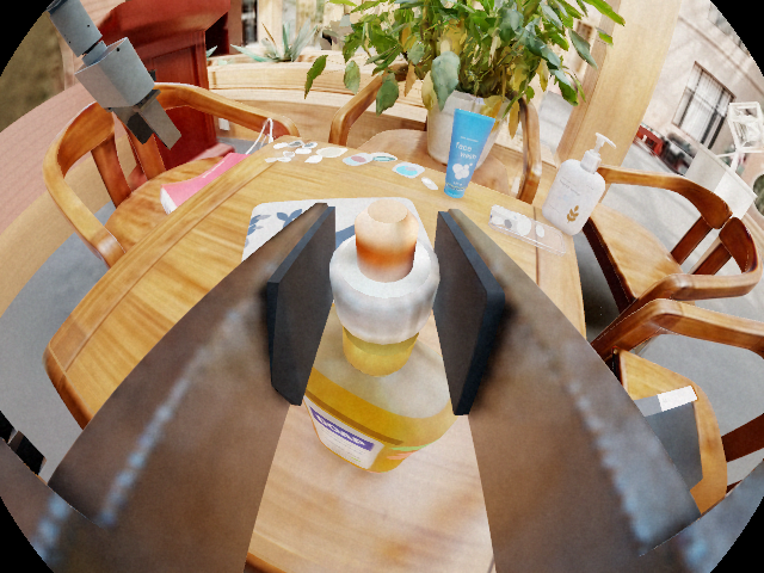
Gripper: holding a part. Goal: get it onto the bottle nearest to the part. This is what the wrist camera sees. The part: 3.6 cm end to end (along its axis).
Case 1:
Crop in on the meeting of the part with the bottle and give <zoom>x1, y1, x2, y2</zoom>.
<zoom>300, 230, 510, 440</zoom>
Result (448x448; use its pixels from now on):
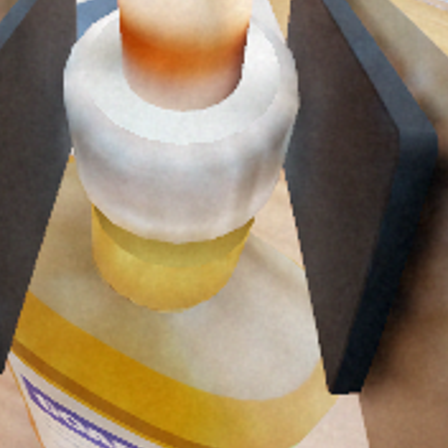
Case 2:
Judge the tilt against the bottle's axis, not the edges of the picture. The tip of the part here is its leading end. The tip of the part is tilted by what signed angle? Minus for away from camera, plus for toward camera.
-3°
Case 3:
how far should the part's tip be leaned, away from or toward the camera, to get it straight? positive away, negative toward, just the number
-3°
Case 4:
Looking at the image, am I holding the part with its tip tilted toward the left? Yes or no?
No
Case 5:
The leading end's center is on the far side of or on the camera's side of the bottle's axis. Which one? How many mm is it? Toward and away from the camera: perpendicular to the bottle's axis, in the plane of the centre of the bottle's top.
5 mm to the far side
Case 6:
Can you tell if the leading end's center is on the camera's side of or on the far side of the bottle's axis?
far side
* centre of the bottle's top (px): (175, 193)
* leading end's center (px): (179, 151)
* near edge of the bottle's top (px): (161, 267)
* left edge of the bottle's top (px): (92, 178)
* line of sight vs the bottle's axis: 34 degrees
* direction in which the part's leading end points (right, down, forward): [-0.02, 0.62, 0.79]
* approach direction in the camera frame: [-0.10, 0.64, 0.76]
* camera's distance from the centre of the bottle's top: 9.6 cm
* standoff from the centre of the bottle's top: 4 mm
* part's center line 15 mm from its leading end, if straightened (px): (191, 82)
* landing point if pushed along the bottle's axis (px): (176, 165)
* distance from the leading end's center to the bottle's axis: 5 mm
